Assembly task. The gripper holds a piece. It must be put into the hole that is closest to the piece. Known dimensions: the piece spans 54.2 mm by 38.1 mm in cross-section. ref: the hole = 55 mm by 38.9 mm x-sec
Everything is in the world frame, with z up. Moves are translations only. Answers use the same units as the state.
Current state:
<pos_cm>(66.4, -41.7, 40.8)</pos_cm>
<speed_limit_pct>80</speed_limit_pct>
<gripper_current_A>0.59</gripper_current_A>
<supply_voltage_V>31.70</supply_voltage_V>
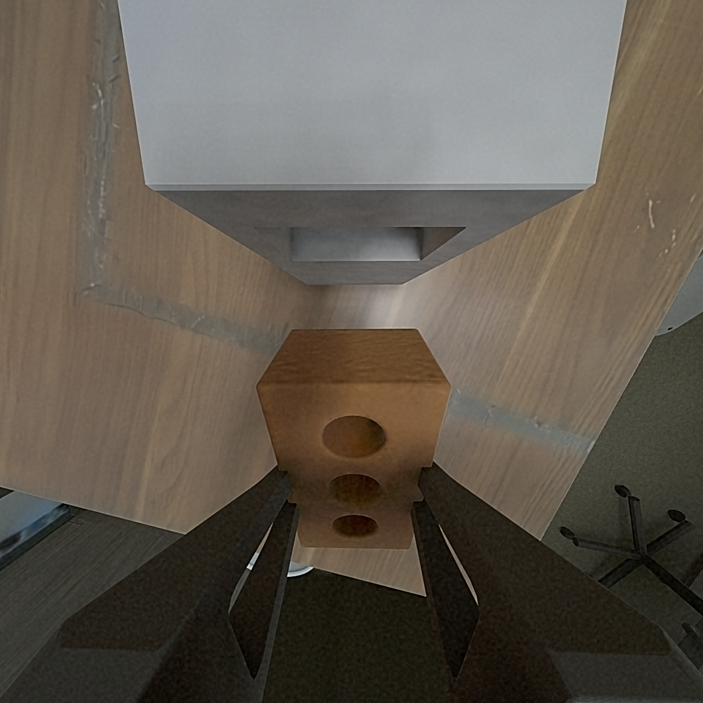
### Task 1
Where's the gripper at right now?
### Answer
(66.4, -41.7, 40.8)

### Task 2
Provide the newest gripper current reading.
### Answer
0.59 A
